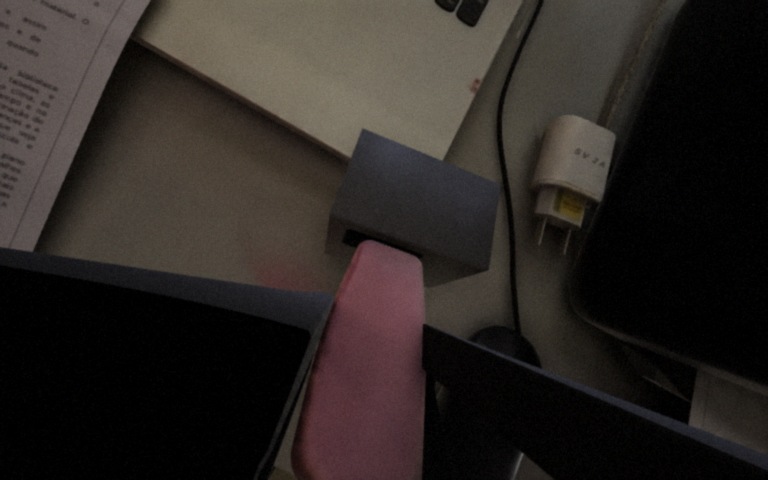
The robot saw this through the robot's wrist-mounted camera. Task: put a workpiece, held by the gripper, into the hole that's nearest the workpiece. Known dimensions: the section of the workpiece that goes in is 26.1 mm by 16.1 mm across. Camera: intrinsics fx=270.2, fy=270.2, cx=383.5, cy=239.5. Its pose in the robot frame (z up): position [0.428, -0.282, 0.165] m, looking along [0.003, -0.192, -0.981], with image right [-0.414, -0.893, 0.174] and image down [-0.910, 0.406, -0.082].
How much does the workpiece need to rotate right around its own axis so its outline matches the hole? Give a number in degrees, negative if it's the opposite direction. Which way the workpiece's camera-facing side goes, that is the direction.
-1
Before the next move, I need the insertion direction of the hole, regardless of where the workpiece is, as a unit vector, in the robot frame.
[0.71, -0.67, -0.22]
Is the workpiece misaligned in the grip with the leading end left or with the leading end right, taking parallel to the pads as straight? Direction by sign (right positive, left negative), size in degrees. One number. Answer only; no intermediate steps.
0
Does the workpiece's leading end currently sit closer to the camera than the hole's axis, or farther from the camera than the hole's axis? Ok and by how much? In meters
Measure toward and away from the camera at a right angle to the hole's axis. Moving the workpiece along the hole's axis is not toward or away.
Closer, 0.0047 m
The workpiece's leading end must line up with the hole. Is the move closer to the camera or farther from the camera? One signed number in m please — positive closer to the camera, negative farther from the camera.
-0.0047
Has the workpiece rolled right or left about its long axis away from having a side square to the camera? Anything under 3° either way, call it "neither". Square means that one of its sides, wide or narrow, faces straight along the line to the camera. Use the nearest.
Right
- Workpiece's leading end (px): [385, 259]
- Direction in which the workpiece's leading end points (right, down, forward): [0.13, -0.69, 0.71]
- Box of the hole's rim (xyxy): [341, 227, 425, 265]
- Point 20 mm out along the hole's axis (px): [365, 301]
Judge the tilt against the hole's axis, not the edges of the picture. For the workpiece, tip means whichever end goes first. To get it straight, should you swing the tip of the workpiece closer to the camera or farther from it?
closer
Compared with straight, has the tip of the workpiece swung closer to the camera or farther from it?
farther
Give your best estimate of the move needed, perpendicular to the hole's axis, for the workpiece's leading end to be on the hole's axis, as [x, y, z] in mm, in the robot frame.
[0.4, 2.1, -4.9]
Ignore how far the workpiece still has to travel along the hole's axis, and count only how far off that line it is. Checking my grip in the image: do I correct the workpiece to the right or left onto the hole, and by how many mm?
Left, 2.6 mm
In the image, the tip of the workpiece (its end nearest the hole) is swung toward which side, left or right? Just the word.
left
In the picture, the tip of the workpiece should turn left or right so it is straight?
right
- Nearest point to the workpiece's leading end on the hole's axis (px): [377, 260]
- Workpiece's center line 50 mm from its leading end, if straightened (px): [339, 421]
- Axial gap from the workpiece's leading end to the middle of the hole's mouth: 0.0048 m
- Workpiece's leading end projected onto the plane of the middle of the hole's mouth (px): [388, 246]
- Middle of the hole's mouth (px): [380, 248]
